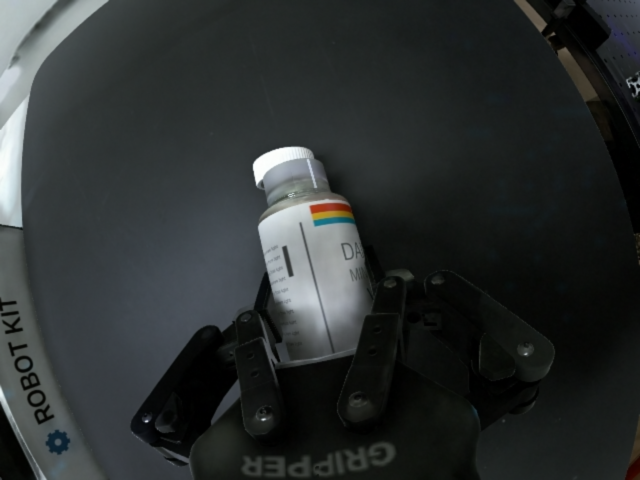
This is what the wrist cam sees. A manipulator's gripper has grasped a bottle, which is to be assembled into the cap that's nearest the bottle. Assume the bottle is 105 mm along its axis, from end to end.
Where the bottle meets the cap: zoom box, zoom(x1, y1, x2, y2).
zoom(140, 80, 510, 450)
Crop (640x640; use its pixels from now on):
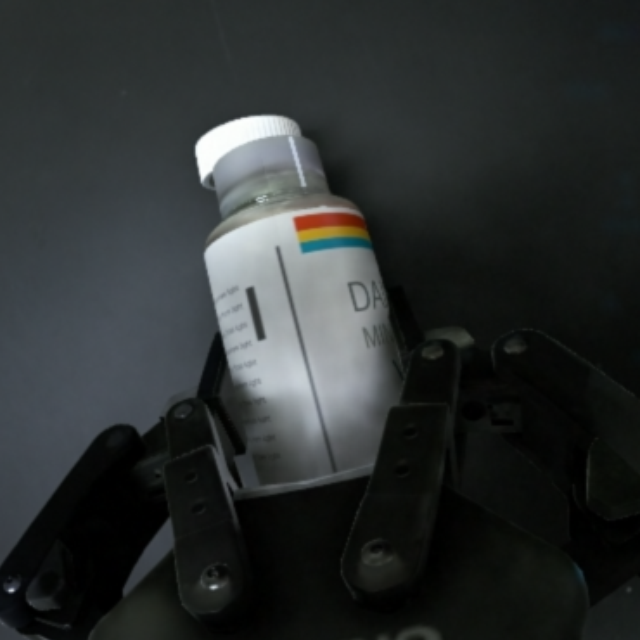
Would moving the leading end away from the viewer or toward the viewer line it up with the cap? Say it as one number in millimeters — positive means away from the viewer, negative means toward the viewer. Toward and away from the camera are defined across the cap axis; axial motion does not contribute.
22.0
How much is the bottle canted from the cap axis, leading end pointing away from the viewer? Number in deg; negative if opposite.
7
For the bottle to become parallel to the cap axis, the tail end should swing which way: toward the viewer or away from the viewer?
Away
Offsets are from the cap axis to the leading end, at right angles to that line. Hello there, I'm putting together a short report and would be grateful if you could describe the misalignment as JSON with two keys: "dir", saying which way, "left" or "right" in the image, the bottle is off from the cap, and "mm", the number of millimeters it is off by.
{"dir": "right", "mm": 4.2}
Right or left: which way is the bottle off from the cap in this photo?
It's off to the right.
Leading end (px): (265, 162)
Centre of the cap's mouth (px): (254, 172)
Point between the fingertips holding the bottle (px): (314, 329)
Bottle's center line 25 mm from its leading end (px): (283, 234)
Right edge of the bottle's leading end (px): (317, 150)
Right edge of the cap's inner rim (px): (301, 162)
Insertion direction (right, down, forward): [-0.23, -0.97, 0.07]
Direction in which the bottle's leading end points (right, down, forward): [-0.25, -0.95, 0.19]
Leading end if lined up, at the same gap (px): (257, 183)
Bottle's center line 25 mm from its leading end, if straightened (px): (282, 236)
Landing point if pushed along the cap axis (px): (262, 150)
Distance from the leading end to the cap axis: 22.4 mm
